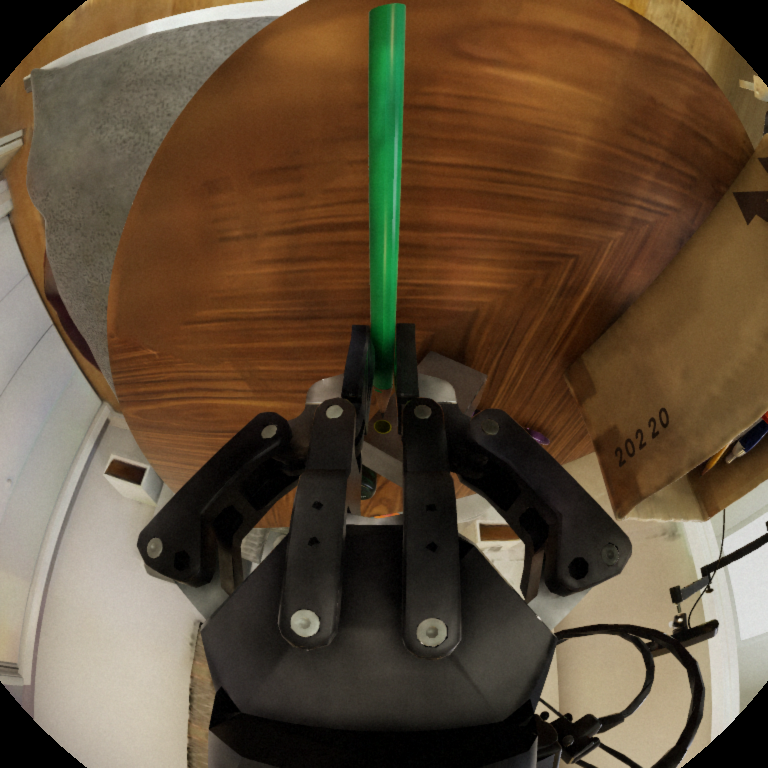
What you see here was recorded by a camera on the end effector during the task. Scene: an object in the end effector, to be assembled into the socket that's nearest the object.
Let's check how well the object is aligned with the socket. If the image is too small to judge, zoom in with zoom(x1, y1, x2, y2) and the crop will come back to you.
zoom(320, 350, 420, 450)
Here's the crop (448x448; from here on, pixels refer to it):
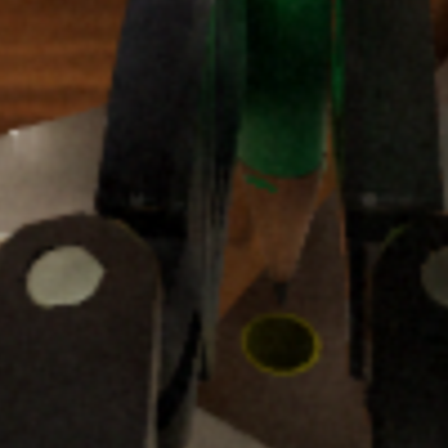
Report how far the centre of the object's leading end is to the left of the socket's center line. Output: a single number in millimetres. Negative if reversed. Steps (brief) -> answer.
Leading end at (280, 304), socket at (280, 343)
Gap along the axis ≈ 2.1 mm
Pushed straight in, it lands at (280, 316)
Its miss has a component of 0.6 px to the right
Scale that way ≈ 9.36 px/mm
Offset = 0.6 / 9.36 = 0.1 mm
=> -0.1
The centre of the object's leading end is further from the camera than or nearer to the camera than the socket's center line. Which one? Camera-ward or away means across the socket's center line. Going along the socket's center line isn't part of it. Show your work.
Leading end at (280, 304), socket at (280, 343)
Gap along the axis ≈ 2.1 mm
Pushed straight in, it lands at (280, 316)
Its miss has a component of 27.0 px further from the camera
Scale that way ≈ 7.51 px/mm
Offset = 27.0 / 7.51 = 3.6 mm
=> further
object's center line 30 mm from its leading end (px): (283, 106)
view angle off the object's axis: 37 degrees
